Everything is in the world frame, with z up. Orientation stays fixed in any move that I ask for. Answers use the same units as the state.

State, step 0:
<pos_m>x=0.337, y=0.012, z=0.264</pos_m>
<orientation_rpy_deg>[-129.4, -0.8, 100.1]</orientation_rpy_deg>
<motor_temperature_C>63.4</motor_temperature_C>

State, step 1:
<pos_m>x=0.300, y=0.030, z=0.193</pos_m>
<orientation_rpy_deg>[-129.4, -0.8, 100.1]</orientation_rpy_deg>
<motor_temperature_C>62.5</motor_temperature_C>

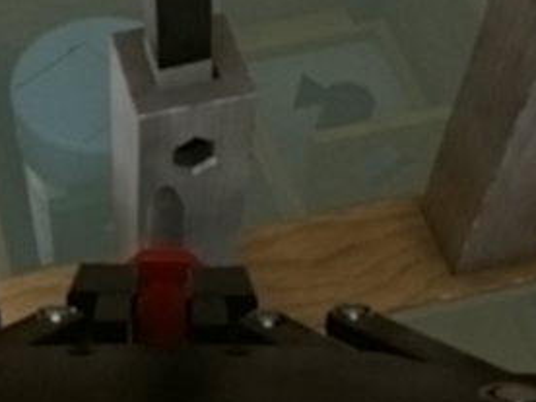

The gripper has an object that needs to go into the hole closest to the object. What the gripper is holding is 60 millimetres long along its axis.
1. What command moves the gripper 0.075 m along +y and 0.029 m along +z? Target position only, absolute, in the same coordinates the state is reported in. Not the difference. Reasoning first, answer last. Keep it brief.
Now at x=0.300, y=0.030, z=0.193
Move by x=0.000, y=0.075, z=0.029
x: 0.300 + 0.000 = 0.300
y: 0.030 + 0.075 = 0.105
z: 0.193 + 0.029 = 0.222
Answer: x=0.300, y=0.105, z=0.222
